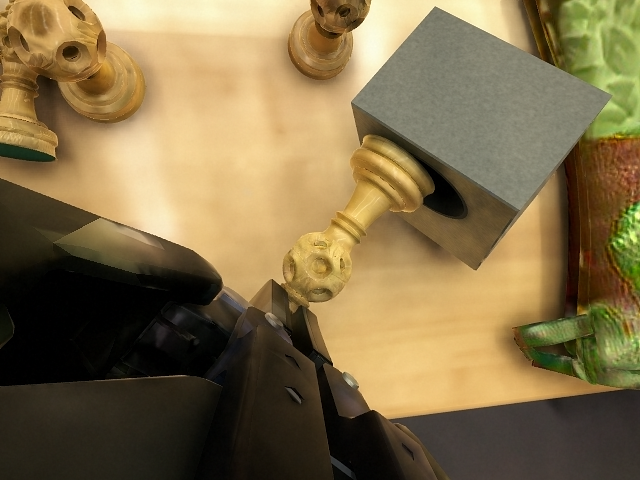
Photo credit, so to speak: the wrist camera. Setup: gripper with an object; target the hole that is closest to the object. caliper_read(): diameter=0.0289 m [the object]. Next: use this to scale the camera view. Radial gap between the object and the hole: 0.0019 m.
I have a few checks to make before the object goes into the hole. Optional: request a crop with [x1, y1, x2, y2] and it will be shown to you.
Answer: [170, 30, 510, 370]
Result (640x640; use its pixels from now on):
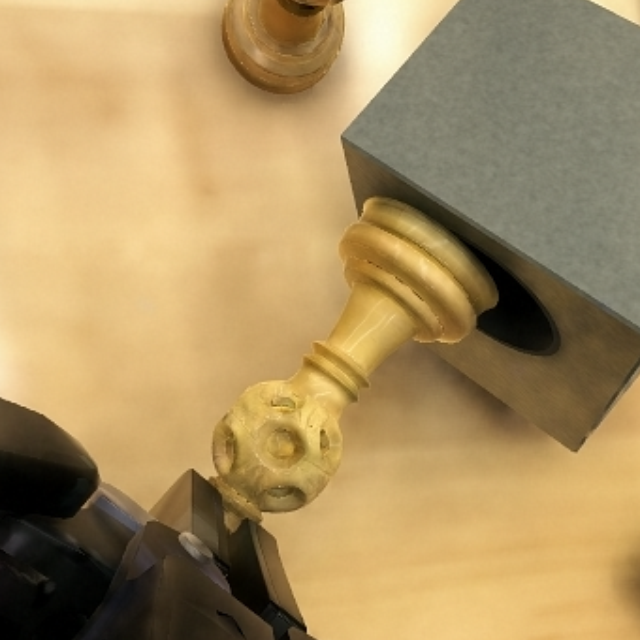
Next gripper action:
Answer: Shift the object 10 mm right and 2 mm farther from the camera. Then guide it straight in.
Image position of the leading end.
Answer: (428, 255)
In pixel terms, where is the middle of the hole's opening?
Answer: (474, 290)
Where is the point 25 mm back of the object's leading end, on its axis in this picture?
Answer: (339, 365)
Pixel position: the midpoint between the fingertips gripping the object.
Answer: (188, 554)
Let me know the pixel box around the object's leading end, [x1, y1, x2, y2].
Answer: [363, 196, 498, 309]
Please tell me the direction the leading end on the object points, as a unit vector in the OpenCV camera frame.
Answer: [0.63, -0.77, 0.10]
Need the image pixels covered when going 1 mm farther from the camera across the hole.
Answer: 1.9
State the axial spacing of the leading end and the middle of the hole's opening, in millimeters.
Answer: 1
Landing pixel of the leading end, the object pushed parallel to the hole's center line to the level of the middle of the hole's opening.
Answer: (432, 251)
